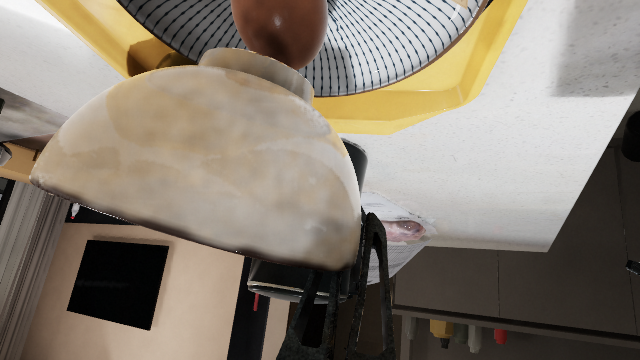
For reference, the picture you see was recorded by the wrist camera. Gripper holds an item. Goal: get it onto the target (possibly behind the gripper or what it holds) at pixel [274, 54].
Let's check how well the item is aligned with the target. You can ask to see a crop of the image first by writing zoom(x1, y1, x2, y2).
zoom(110, 0, 430, 320)
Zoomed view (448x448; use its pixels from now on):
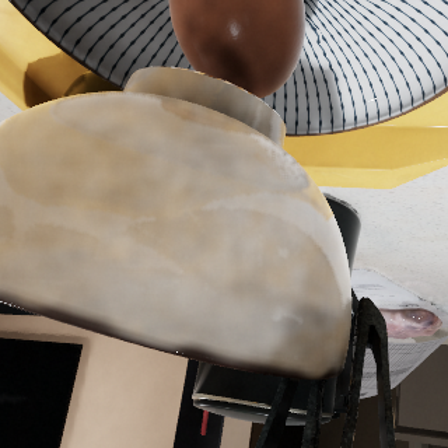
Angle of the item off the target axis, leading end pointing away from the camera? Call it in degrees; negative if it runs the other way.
-11.4
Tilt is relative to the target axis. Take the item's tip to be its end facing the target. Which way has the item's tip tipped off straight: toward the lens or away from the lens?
Toward the lens, by 11.4°.
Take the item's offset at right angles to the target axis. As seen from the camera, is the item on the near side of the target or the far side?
near
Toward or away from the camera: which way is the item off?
Toward the camera
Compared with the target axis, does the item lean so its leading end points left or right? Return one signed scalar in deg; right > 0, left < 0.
4.9
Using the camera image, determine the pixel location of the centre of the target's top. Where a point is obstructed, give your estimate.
(229, 76)
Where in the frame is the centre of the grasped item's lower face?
(210, 106)
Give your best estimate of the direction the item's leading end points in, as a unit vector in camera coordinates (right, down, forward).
[0.24, -0.96, 0.11]
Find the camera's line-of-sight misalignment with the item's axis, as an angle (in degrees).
70.7
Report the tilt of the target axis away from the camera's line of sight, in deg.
55.8
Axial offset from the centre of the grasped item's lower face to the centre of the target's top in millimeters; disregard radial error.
15.1 mm
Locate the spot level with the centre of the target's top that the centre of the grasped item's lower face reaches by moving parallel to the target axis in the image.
(218, 62)
